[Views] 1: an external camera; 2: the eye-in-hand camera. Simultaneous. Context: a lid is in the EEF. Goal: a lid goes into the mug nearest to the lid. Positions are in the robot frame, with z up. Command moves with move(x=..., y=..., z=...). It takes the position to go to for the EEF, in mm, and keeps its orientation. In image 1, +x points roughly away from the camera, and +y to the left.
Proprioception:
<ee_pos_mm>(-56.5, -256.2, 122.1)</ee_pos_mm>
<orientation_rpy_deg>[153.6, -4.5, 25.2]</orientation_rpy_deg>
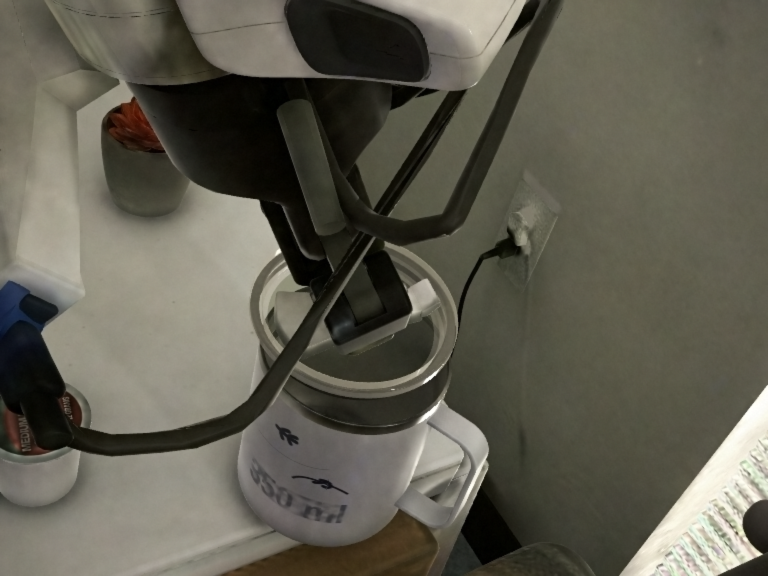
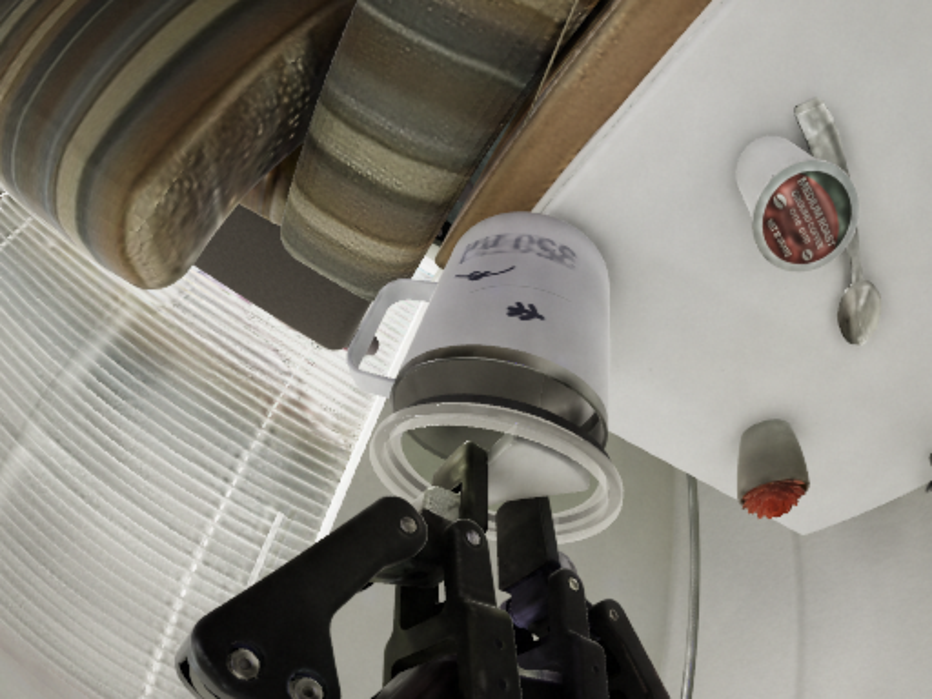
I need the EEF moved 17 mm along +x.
move(x=-39.5, y=-256.2, z=122.1)
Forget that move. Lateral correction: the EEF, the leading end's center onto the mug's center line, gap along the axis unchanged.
move(x=-54.1, y=-262.5, z=122.1)
